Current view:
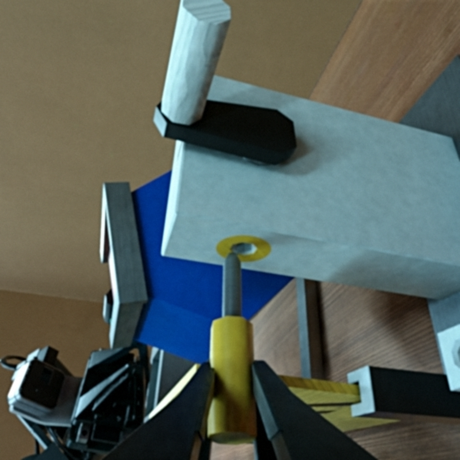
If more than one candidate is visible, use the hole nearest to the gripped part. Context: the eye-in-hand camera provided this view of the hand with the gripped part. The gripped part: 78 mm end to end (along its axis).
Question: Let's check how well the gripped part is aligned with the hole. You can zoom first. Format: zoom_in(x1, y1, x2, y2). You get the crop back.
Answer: zoom_in(150, 220, 250, 320)
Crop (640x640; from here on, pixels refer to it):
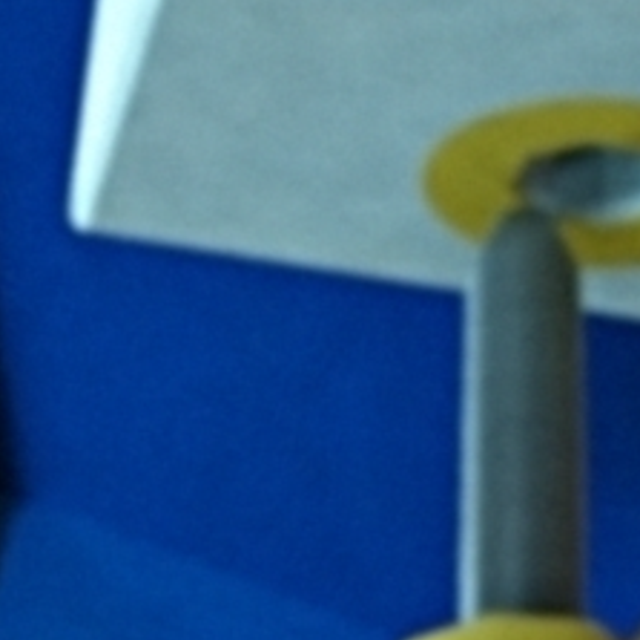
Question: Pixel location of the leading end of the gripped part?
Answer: [525, 220]
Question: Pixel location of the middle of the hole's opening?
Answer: [597, 187]
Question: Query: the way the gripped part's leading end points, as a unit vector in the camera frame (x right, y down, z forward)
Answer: [0.01, -0.75, 0.66]
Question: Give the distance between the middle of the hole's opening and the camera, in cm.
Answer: 19.3 cm
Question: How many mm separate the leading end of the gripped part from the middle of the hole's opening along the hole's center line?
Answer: 4 mm
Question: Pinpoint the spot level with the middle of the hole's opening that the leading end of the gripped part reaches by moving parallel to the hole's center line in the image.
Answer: [527, 174]
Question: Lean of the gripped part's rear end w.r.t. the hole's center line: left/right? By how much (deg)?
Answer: 1° right
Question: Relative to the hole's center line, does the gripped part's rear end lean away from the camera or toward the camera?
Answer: toward
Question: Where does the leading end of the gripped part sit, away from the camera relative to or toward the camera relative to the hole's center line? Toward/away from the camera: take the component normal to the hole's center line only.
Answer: toward
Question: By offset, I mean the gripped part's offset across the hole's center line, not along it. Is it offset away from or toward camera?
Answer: Toward
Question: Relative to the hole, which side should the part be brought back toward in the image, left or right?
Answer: Right
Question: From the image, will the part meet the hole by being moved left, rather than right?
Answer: No
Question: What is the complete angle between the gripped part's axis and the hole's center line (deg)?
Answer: 9
